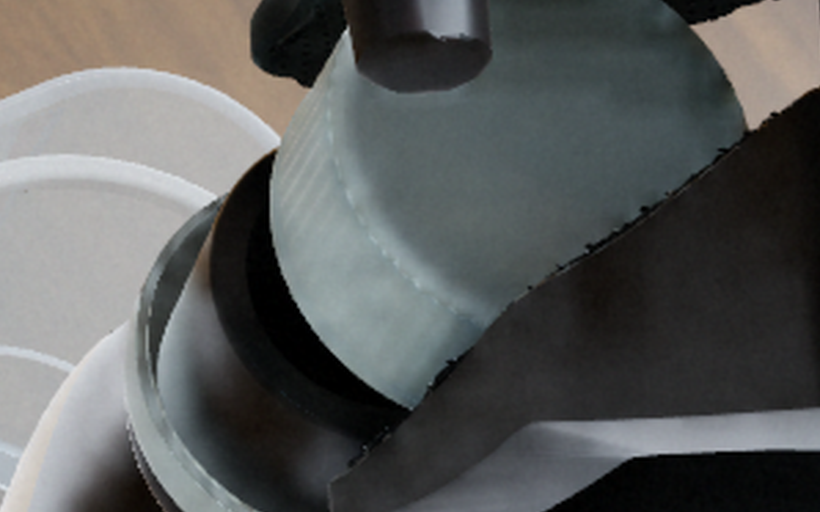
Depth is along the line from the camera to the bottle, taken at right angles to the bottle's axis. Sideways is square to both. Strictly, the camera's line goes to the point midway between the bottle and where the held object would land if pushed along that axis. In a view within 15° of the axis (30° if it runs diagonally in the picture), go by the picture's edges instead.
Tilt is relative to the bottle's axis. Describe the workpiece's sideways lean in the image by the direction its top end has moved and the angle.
Right, 2°

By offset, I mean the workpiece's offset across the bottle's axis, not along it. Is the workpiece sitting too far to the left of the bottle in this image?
No

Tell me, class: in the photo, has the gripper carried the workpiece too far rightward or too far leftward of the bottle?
It has carried it too far rightward.

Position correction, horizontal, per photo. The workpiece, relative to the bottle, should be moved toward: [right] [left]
Left

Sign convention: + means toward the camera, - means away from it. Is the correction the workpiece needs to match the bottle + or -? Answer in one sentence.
The correction is +.

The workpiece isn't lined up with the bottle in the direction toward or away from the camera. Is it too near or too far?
Too far

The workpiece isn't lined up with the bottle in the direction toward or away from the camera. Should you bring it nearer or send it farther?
Nearer
